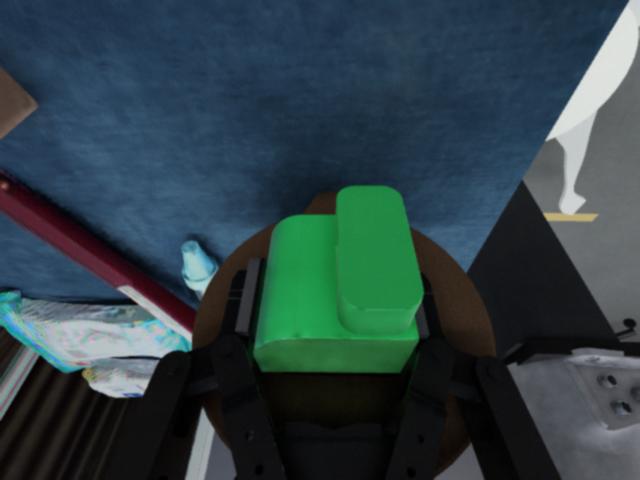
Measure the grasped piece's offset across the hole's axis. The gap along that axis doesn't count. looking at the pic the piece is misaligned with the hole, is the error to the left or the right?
to the left
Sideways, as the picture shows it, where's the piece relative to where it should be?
Too far left
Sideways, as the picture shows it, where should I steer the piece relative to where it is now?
Further right
